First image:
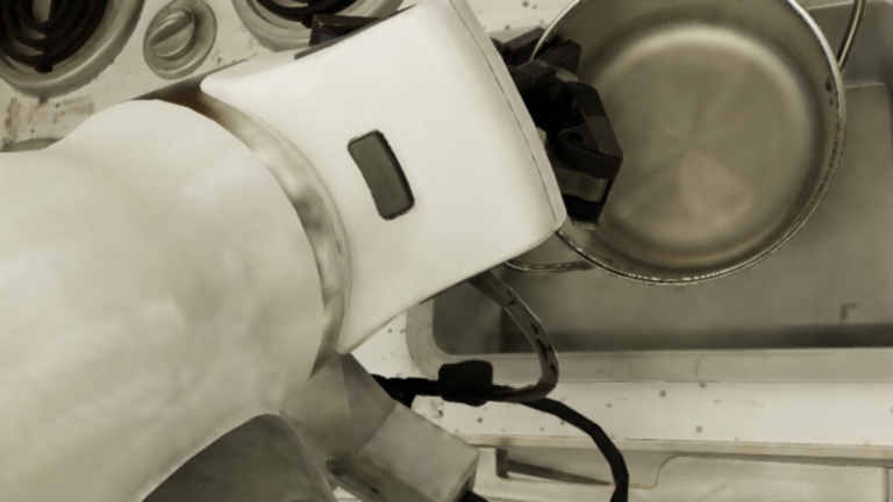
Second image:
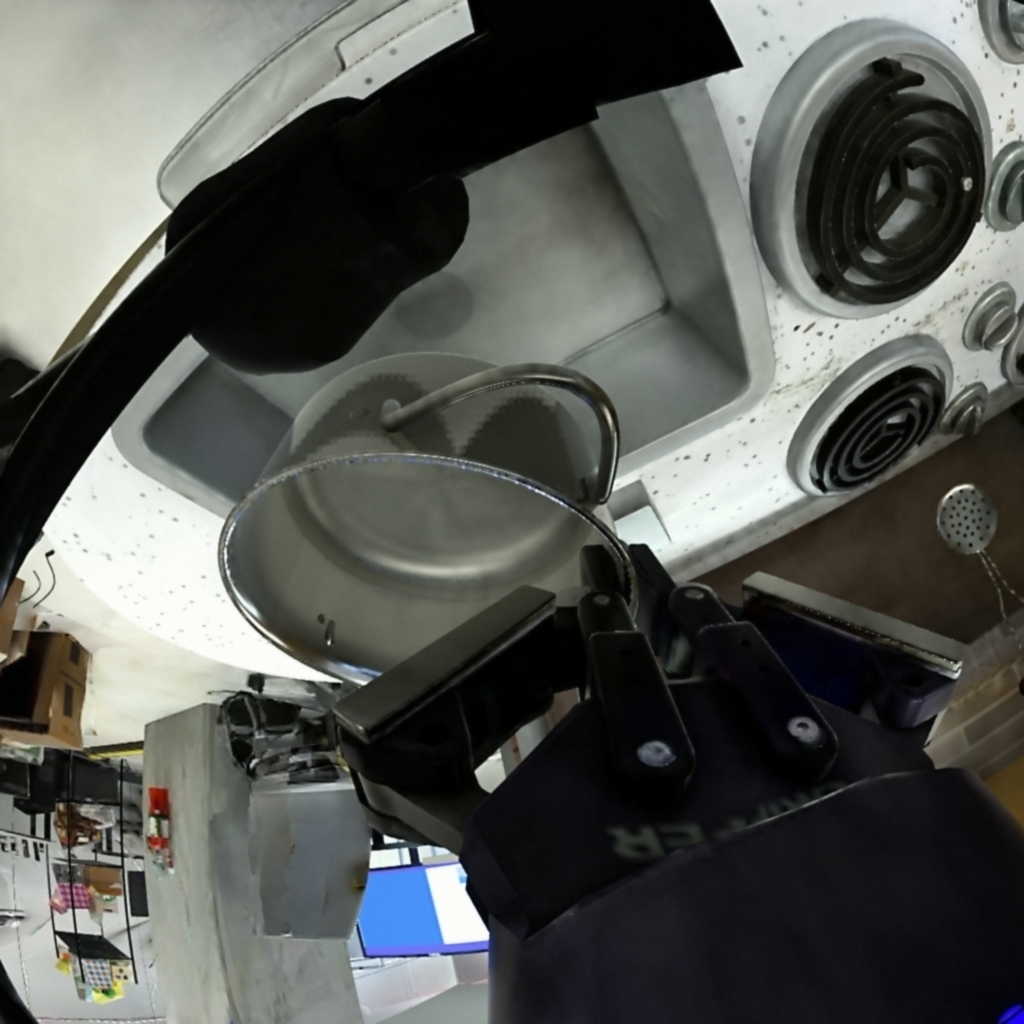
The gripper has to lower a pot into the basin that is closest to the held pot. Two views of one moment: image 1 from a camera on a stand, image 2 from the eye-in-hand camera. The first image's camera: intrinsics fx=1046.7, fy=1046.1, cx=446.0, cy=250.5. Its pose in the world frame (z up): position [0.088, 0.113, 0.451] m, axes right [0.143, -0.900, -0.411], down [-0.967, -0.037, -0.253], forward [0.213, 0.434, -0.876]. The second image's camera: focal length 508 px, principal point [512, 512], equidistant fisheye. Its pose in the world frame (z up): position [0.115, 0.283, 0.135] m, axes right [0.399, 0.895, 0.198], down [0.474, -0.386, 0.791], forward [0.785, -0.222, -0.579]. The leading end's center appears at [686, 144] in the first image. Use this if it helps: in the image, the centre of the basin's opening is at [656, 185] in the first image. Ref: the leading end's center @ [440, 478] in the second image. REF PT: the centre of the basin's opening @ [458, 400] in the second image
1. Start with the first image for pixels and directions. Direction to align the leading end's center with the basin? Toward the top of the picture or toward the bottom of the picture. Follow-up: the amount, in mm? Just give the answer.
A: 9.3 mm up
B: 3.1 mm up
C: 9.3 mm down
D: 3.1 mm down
C

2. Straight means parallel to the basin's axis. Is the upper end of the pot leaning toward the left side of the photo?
No

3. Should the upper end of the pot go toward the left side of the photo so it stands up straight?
Yes

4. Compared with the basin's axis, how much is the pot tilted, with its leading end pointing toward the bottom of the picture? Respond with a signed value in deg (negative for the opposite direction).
-12

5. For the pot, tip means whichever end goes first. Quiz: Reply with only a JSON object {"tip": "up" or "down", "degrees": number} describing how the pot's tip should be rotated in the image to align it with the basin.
{"tip": "down", "degrees": 12}

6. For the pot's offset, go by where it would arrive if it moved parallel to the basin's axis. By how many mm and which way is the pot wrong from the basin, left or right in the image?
19.6 mm right
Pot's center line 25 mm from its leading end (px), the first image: [680, 136]
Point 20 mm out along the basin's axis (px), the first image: [645, 171]
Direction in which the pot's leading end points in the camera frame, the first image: [0.32, 0.05, 0.95]
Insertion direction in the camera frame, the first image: [0.41, 0.25, 0.88]
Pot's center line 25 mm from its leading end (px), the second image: [433, 527]
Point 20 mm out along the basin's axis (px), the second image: [466, 436]
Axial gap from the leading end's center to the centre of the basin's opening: 21.7 mm
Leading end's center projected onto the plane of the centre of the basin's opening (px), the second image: [435, 438]
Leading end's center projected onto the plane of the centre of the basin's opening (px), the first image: [696, 160]

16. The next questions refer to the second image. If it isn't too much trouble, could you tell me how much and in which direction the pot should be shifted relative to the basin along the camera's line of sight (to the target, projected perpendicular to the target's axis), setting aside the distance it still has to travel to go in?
18.2 mm toward the camera

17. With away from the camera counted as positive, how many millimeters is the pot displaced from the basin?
18.2 mm
